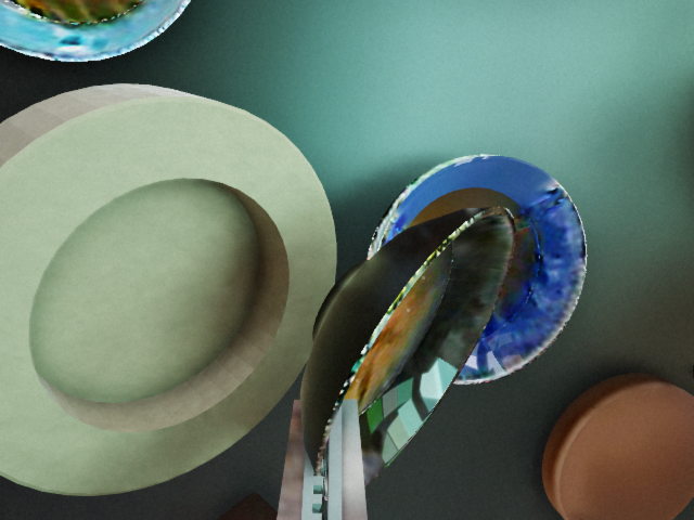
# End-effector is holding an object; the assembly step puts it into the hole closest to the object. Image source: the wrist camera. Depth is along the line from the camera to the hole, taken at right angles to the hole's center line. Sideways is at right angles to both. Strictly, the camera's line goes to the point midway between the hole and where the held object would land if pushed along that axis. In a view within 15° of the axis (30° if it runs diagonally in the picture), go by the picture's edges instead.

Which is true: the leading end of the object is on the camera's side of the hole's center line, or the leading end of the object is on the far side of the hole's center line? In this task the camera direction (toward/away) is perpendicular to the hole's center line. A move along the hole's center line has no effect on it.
far side
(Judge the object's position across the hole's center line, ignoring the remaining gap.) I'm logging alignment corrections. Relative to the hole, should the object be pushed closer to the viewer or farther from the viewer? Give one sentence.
It should be pushed closer to the viewer.
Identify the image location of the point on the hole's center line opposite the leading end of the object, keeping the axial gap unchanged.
[227, 352]
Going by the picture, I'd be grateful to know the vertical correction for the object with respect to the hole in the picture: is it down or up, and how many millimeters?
Down, 27 mm
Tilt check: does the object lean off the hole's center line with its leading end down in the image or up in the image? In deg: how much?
up, 1°
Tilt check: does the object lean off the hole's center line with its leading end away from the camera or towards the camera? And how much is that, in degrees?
towards, 17°
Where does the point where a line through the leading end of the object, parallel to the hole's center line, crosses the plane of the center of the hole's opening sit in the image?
[293, 274]
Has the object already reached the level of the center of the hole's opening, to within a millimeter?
no
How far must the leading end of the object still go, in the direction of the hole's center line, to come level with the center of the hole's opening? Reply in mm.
25 mm
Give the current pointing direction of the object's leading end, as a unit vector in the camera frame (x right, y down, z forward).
[-0.76, -0.46, 0.45]
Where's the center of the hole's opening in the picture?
[179, 311]
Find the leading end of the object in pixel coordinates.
[347, 305]
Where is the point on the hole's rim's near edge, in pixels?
[61, 243]
